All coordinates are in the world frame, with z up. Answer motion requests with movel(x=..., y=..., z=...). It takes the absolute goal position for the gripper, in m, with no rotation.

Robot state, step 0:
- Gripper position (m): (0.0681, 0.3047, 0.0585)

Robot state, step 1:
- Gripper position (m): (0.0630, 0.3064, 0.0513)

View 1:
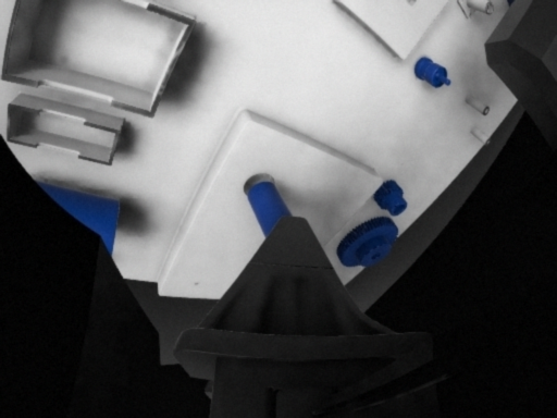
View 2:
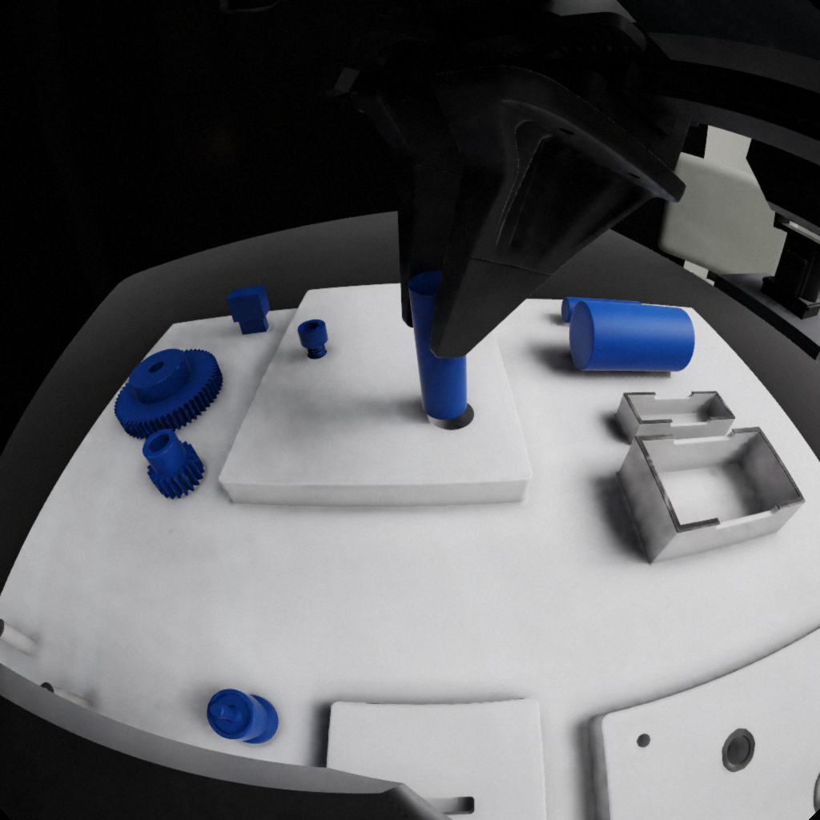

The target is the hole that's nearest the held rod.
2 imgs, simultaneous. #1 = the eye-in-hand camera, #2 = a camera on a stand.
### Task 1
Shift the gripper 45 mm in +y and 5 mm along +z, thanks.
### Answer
movel(x=0.0630, y=0.3514, z=0.0563)
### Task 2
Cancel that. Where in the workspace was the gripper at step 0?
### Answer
(0.0681, 0.3047, 0.0585)
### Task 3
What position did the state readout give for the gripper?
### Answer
(0.0630, 0.3064, 0.0513)
